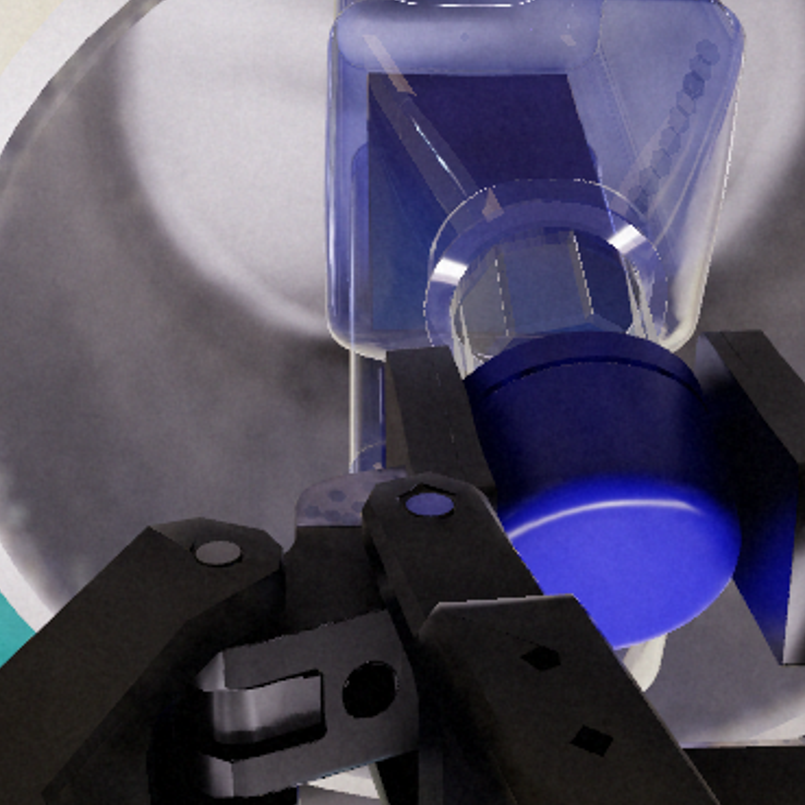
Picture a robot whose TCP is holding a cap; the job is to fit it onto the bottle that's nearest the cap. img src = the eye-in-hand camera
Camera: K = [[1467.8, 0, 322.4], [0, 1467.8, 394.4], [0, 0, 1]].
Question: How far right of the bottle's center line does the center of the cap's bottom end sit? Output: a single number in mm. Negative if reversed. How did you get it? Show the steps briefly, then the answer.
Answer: Leading end at (569, 428), bottle at (564, 402)
Gap along the axis ≈ 5.3 mm
Pushed straight on, it lands at (563, 401)
Its miss has a component of 0.4 px left
Scale that way ≈ 8.39 px/mm
Offset = 0.4 / 8.39 = 0.0 mm
Final answer: 0.0
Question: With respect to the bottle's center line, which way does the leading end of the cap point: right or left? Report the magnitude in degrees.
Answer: 1 degree left
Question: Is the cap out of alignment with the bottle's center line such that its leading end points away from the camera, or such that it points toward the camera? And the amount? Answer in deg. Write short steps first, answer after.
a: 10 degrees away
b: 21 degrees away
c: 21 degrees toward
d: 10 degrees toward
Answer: Leading end at (569, 428)
20 mm back along its center line: (599, 563)
If it were straight, that would be at (591, 542)
The difference has a component of 24.6 px away from the camera
At about 6.89 px/mm, that's 24.6 / 6.89 = 3.6 mm
Its tail end leans asin(3.6 / 20) = 10° that way, so its leading end points toward the camera
Final answer: d
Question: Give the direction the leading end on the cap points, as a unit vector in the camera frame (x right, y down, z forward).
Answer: [-0.05, -0.71, 0.70]
